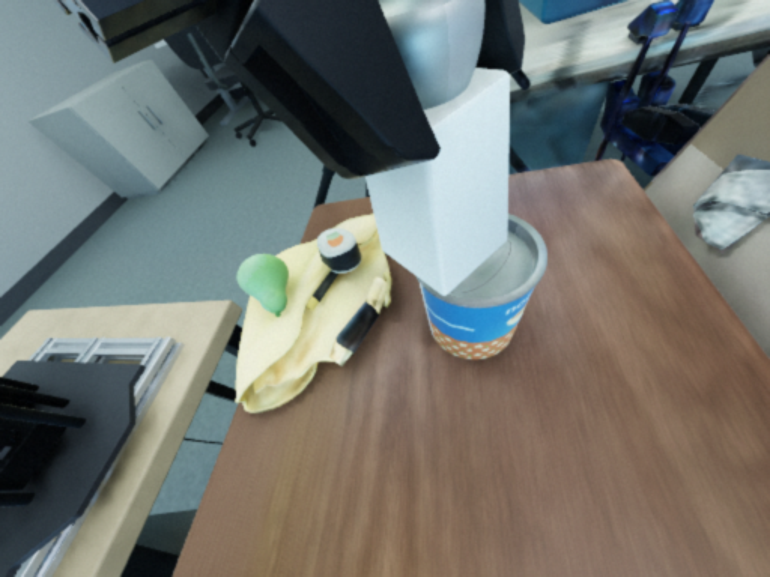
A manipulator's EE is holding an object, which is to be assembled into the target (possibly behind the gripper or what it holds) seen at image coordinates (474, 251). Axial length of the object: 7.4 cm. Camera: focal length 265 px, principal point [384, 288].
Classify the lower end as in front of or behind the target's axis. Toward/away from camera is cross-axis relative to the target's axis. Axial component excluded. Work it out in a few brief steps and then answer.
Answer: Lower end at [441, 246], target at [474, 251]
Gap along the axis ≈ 29.5 mm
Pushed straight in, it lands at [445, 287]
Its miss has a component of 34.1 px toward the viewer
Scale that way ≈ 1.55 px/mm
Offset = 34.1 / 1.55 = 22.0 mm
Final answer: in front
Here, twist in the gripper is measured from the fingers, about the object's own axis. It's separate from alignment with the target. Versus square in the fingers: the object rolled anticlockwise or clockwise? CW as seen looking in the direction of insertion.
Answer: clockwise
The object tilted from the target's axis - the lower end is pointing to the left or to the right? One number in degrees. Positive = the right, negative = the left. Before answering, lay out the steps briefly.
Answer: Lower end at [441, 246]
50 mm back along its center line: [426, 112]
If it were straight, that would be at [426, 112]
The difference has a component of 0.5 px to the right
At about 4.02 px/mm, that's 0.5 / 4.02 = 0.1 mm
Its rear end leans asin(0.1 / 50) = 0° that way
Final answer: 0
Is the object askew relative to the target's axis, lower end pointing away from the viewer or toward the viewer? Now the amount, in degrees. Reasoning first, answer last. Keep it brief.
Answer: If it were straight, the object would be seen about 43° from end-on
It's seen about 43° from end-on
Its rear end leans 43 - 43 = 0°
Final answer: 0°
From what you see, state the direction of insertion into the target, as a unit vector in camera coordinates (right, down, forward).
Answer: [0.24, 0.56, 0.79]
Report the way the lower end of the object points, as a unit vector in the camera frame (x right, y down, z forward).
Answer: [0.24, 0.55, 0.80]
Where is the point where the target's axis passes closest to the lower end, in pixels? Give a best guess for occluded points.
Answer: [476, 206]
